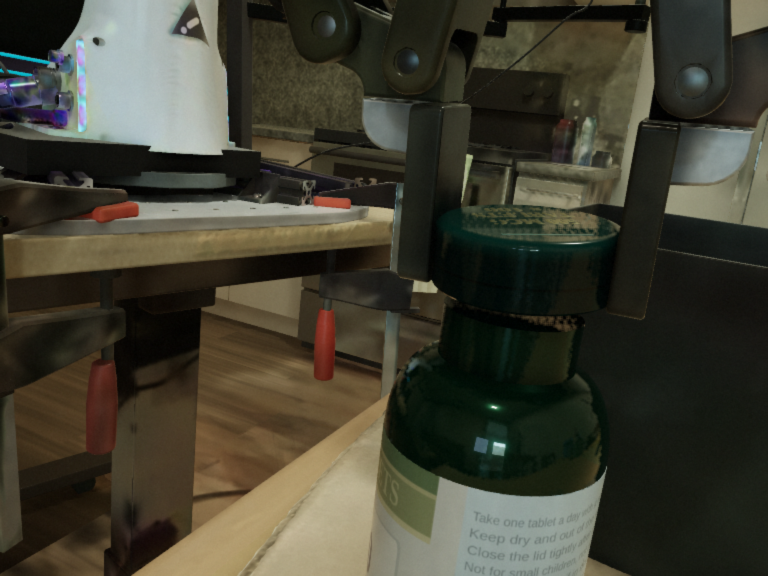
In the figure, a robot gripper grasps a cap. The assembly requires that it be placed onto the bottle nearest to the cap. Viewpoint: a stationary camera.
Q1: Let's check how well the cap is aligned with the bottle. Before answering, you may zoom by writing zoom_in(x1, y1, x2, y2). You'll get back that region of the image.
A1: zoom_in(440, 110, 750, 420)
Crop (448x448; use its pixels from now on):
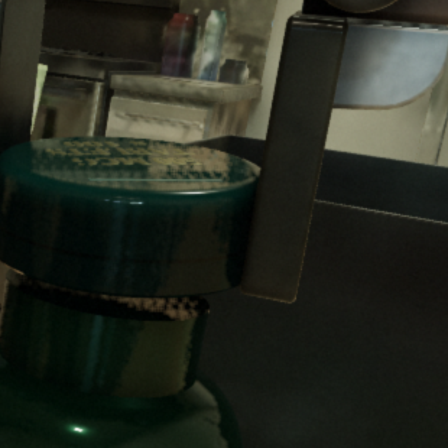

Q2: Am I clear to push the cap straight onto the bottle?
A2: Not yet. Tilt the cap's back end 4 degrees right and 5 degrees to the far side, pivoting on its lower end. Move the cap 1 mm left and 1 mm to the near side. Then guide it straight on.
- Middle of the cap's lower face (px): (119, 252)
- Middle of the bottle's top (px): (106, 288)
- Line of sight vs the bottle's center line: 76 degrees
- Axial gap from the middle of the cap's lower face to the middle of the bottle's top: 5 mm
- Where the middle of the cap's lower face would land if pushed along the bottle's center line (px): (113, 287)
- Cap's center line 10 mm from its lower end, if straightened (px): (130, 187)
